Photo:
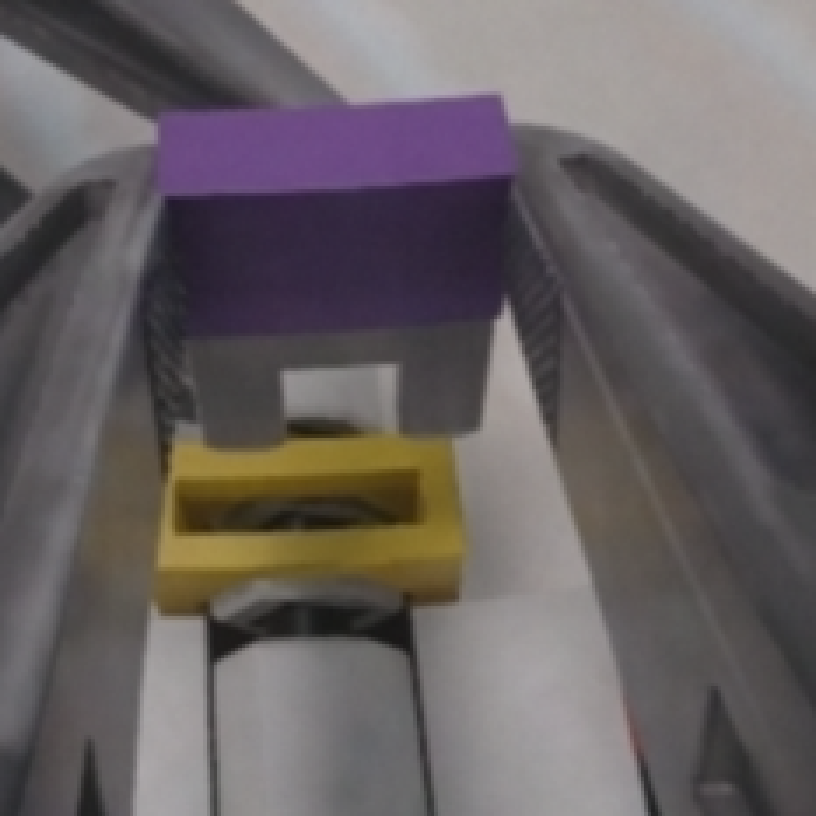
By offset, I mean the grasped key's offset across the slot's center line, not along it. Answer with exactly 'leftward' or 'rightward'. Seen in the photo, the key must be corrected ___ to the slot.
leftward
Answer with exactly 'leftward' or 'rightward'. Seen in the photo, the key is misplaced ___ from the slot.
rightward
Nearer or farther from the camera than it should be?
nearer
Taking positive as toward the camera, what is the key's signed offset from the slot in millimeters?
+0.6 mm
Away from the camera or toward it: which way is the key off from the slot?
toward
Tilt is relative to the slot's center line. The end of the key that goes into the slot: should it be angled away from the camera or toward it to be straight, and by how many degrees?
Away from the camera, 5°
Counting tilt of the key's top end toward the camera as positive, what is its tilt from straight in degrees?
-5°
